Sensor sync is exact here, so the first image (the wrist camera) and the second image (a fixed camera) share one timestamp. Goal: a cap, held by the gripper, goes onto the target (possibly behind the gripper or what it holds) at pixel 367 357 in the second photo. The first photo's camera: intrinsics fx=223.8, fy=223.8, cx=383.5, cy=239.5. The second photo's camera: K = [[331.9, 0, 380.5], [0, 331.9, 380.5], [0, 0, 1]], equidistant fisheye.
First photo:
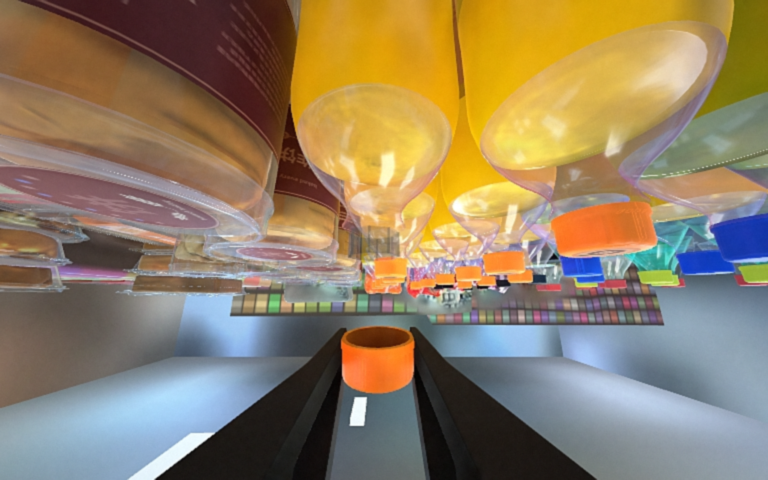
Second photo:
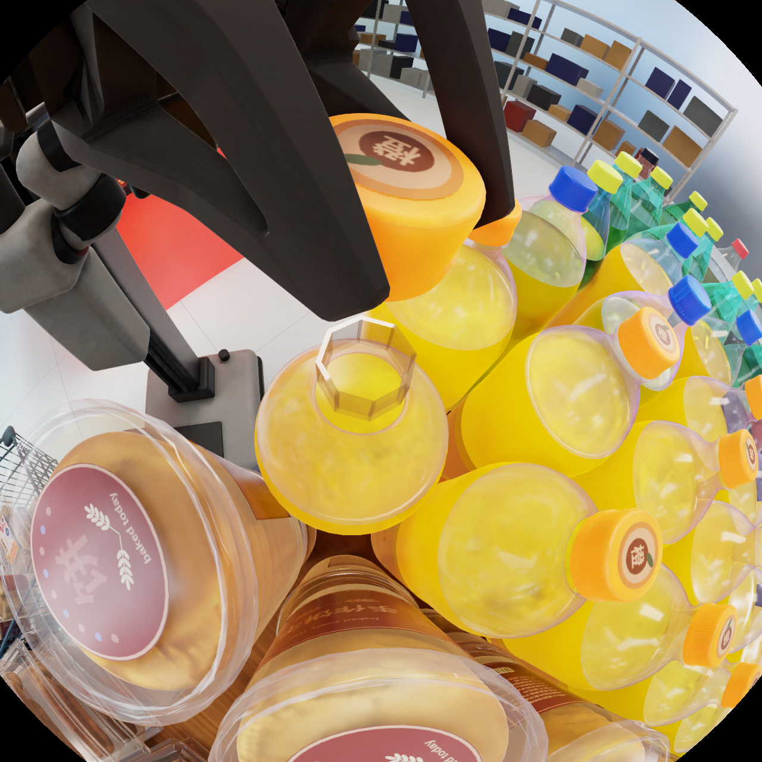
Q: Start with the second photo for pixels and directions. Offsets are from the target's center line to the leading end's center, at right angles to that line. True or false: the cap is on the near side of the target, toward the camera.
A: False

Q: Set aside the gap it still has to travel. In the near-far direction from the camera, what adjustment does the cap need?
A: Move it nearer the camera.

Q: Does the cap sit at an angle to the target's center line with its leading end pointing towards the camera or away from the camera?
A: Away

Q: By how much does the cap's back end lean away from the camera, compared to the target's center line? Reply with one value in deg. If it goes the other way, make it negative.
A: -4.3
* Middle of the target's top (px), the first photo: (373, 257)
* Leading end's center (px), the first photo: (377, 336)
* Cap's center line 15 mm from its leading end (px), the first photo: (377, 372)
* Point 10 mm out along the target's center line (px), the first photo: (373, 277)
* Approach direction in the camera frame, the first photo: [0.01, -0.97, 0.24]
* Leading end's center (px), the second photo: (370, 227)
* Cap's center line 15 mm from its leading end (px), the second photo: (392, 160)
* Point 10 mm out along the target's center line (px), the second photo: (371, 337)
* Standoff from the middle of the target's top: 35.8 mm
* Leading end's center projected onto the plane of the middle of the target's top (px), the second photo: (355, 333)
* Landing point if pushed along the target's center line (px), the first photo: (378, 254)
